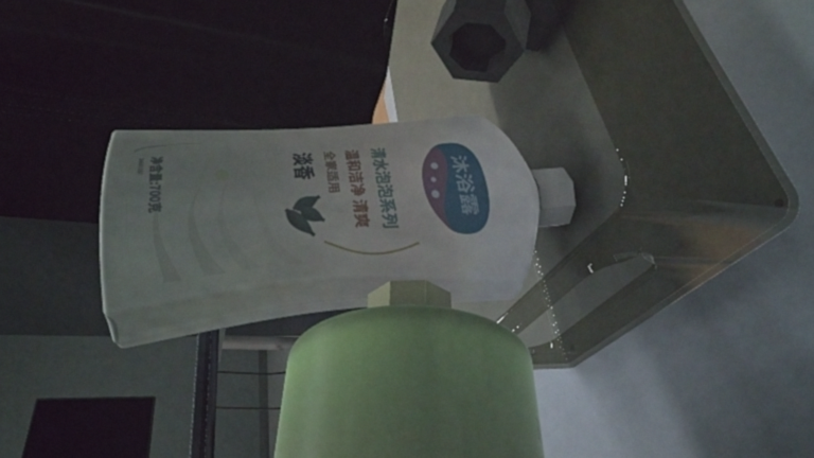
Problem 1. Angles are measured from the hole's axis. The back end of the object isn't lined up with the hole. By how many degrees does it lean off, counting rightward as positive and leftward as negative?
+12°
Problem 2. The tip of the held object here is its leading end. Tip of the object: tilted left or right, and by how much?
Left by 12°
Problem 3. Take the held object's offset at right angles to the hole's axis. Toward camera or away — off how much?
8 mm toward the camera.
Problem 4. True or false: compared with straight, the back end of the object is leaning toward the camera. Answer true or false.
true
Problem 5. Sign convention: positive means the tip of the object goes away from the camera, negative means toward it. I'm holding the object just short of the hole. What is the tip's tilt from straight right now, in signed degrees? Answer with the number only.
2
